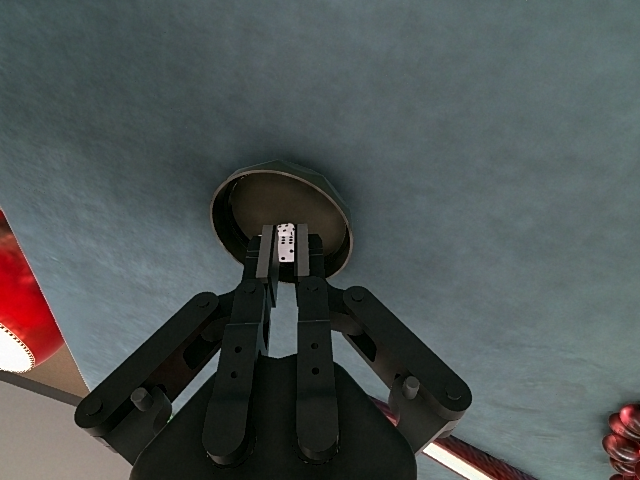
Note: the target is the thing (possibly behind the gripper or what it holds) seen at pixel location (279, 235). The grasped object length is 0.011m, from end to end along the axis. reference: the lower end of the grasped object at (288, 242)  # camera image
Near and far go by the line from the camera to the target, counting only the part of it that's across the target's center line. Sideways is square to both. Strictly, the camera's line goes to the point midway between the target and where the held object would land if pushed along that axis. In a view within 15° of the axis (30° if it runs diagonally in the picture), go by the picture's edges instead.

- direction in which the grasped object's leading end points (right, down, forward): [-0.04, -0.57, 0.82]
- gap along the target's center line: 5.1 mm
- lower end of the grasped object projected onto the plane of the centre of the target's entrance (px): (290, 236)
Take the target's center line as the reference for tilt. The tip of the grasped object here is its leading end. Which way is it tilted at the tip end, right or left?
left
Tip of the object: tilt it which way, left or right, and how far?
11° to the right
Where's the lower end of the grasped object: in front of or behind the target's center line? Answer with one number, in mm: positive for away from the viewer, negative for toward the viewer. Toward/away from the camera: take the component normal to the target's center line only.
-2.5
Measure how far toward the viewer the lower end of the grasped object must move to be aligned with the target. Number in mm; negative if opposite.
-2.5
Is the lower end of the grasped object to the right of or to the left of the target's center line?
right
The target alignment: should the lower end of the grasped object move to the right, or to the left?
left
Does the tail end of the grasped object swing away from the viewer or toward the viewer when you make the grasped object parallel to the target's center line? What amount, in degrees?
away, 13°
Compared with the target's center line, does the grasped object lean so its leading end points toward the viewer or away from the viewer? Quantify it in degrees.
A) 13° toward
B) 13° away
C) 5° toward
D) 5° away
B
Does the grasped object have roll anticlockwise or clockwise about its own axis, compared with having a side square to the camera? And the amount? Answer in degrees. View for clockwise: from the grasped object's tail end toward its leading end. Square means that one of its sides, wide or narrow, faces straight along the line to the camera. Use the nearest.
anticlockwise, 6°
